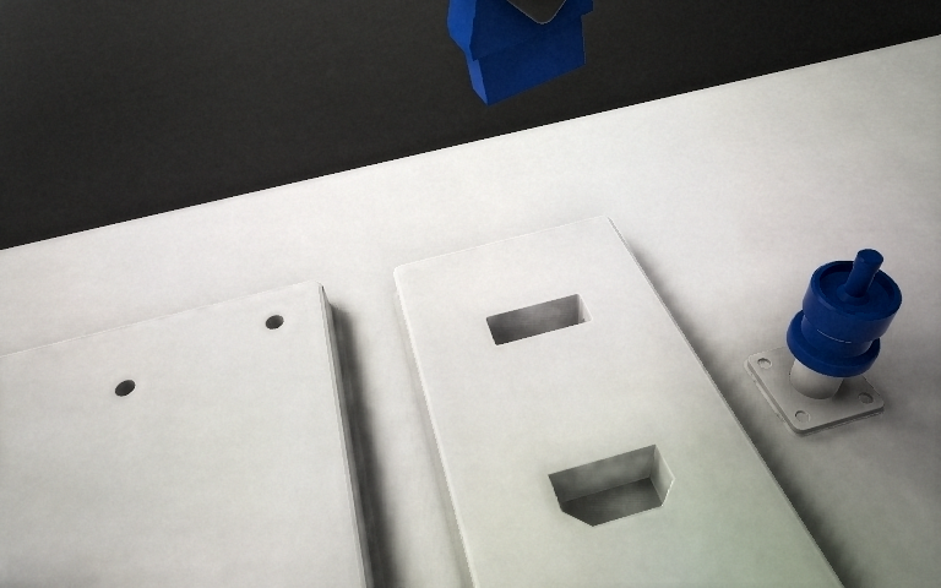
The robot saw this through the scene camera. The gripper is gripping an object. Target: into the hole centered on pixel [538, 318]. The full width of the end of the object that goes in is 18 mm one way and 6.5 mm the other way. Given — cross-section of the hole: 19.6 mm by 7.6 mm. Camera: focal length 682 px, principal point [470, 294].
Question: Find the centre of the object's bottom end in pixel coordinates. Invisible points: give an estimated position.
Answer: [528, 76]
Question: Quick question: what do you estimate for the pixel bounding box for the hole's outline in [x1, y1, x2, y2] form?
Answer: [485, 293, 593, 345]
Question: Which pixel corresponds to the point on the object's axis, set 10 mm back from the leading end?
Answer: [520, 20]
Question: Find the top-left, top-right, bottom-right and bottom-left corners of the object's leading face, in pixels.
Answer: [472, 88], [567, 47], [585, 64], [488, 106]
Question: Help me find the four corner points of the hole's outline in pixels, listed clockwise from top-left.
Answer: [485, 317], [579, 293], [593, 319], [495, 345]
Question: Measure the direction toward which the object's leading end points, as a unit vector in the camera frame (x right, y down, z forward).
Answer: [0.20, 0.63, 0.75]
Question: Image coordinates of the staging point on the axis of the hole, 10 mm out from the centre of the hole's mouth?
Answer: [537, 283]
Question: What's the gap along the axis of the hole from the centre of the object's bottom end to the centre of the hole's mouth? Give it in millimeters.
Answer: 42.4 mm
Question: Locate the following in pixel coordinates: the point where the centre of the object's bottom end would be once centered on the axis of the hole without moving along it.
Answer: [532, 133]
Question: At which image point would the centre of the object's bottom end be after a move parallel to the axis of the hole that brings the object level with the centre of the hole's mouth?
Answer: [535, 258]
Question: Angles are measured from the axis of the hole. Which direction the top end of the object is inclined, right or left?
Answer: It is inclined to the left.
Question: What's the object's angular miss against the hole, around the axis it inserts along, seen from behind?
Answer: 8 degrees counterclockwise
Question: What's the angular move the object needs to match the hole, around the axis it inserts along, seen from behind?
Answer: 8 degrees clockwise
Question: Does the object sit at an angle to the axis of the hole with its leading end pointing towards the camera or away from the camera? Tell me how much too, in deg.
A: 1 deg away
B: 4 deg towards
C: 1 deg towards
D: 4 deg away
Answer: D
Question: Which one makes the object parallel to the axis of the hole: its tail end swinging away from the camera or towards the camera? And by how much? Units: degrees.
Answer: Away, 4 deg
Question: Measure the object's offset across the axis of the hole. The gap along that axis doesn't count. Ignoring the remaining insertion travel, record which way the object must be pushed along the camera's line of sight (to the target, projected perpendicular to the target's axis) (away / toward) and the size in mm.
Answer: Toward, 16.9 mm
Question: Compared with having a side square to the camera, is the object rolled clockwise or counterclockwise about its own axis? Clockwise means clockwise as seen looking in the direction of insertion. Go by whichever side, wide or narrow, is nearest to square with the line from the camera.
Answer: Counterclockwise
